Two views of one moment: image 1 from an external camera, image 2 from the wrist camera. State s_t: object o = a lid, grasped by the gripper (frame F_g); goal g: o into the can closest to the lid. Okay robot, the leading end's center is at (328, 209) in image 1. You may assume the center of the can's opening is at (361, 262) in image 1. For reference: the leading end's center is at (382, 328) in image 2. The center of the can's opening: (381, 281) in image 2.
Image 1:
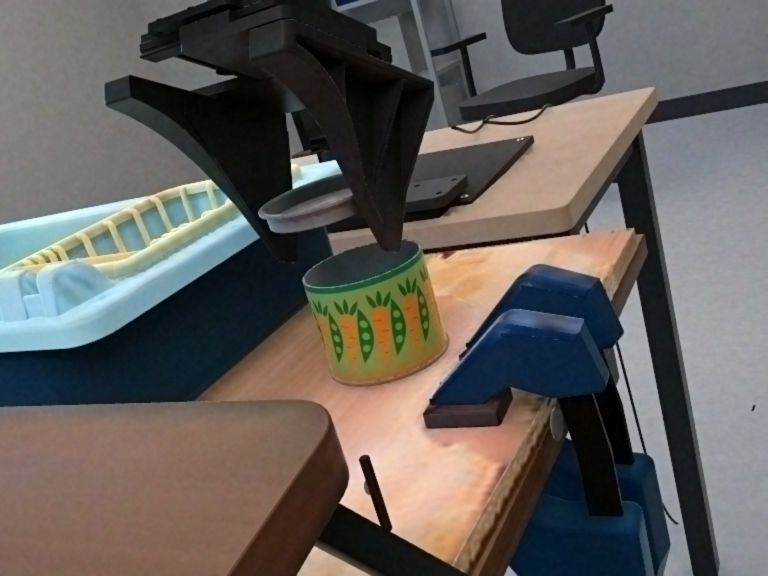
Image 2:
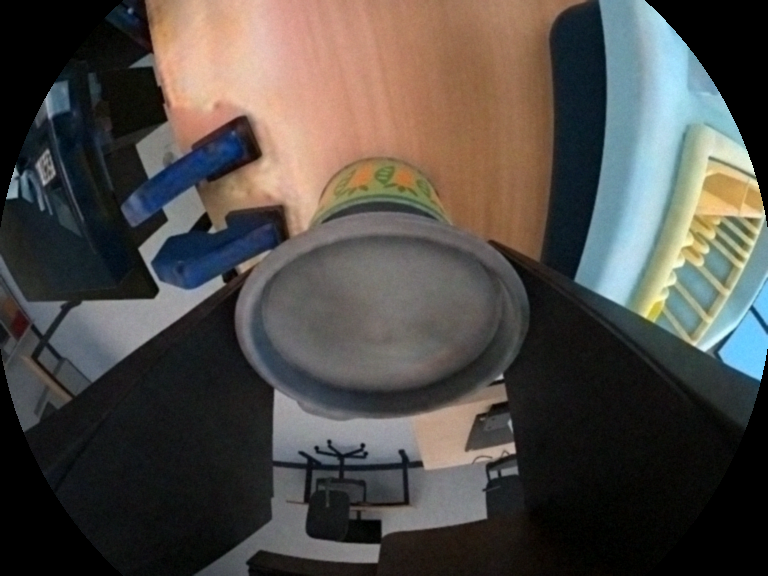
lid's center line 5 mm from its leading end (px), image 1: (325, 200)
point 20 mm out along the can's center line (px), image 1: (350, 225)
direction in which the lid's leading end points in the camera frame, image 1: [0.29, 0.90, 0.32]
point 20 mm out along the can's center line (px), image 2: (382, 321)
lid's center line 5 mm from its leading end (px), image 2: (383, 344)
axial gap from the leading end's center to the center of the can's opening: 33.0 mm
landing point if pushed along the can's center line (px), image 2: (380, 253)
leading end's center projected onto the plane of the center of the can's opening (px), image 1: (347, 271)

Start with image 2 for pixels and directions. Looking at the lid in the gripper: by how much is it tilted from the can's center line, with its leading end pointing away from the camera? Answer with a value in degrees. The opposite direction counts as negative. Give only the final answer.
1

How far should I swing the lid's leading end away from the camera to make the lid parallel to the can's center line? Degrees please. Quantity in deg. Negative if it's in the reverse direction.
-1

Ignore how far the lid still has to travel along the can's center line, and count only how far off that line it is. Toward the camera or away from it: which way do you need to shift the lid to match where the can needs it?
Away

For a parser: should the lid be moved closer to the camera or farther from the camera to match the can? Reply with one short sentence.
It should be moved farther from the camera.
